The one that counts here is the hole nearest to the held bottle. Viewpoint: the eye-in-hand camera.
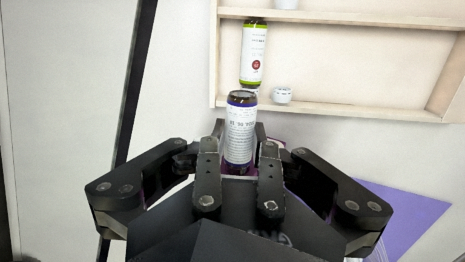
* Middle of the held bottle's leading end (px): [236, 169]
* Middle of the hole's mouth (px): [237, 166]
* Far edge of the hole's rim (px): [237, 159]
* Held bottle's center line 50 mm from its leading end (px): [240, 117]
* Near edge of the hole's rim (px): [236, 174]
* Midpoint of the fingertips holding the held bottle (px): [239, 131]
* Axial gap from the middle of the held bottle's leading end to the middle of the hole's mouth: 3.7 mm
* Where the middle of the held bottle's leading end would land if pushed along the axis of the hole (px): [236, 172]
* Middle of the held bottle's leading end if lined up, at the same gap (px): [237, 163]
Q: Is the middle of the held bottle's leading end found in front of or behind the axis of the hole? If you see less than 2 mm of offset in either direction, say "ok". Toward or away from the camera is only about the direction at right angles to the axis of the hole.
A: In front
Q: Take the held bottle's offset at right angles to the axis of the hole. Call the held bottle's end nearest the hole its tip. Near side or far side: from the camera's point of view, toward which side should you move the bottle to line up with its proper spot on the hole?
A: Far side
